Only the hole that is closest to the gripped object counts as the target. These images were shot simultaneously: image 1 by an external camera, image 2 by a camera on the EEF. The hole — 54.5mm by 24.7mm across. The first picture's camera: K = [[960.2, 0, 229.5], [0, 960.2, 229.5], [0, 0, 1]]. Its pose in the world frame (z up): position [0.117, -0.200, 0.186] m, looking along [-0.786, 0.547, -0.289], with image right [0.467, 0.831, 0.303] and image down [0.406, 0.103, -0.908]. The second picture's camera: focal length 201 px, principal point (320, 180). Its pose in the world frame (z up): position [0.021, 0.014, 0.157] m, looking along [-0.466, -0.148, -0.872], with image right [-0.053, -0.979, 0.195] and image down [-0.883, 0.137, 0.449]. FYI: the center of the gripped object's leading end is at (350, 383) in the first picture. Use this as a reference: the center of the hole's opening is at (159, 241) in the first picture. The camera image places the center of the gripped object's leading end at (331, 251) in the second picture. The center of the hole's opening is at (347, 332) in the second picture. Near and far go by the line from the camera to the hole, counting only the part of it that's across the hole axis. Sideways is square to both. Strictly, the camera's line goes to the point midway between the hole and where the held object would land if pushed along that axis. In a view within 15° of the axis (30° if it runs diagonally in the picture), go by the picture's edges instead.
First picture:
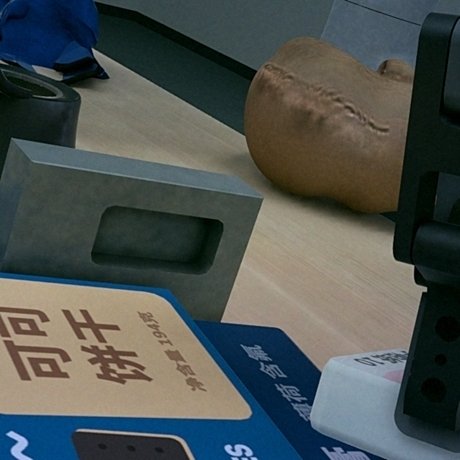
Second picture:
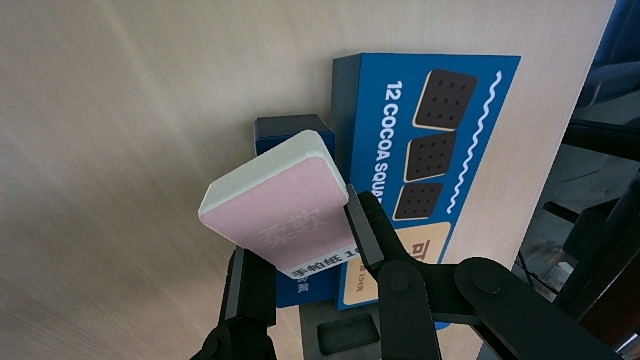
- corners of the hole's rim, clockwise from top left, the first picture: (104, 203), (227, 220), (208, 275), (87, 263)
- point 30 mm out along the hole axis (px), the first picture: (193, 275)
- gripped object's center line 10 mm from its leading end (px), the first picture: (379, 395)
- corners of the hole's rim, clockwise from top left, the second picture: (315, 325), (370, 311), (381, 341), (320, 357)
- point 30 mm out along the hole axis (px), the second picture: (347, 313)
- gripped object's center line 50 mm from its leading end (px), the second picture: (289, 201)
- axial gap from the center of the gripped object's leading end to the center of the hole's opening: 111 mm
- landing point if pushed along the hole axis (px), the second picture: (334, 342)
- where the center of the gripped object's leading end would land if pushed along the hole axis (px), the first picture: (191, 234)
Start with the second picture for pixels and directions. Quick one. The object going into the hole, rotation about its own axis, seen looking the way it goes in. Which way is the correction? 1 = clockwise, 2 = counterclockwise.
2
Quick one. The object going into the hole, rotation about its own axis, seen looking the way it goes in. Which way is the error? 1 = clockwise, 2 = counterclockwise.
1
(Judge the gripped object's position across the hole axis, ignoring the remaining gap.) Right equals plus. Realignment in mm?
11 mm
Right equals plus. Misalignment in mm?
-11 mm
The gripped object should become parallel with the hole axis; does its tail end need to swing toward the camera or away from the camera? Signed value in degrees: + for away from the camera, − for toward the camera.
+15
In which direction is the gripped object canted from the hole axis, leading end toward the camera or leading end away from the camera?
away
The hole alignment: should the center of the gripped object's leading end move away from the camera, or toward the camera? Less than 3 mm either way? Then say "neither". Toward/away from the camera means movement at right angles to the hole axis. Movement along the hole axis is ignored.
away
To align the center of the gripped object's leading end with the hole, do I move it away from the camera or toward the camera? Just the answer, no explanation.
away
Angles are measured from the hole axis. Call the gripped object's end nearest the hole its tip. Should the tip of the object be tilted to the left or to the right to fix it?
The tip should be tilted to the left.
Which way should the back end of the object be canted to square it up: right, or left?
It should be canted right.
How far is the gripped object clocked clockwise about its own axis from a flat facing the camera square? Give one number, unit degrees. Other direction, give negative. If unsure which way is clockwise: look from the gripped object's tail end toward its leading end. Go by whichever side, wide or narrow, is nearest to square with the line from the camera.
+25
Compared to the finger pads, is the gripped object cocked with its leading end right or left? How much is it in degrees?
left, 1°
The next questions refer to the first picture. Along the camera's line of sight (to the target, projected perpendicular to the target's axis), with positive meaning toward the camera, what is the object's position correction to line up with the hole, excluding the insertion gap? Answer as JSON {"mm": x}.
{"mm": 9}
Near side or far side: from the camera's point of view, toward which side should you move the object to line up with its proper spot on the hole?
Near side
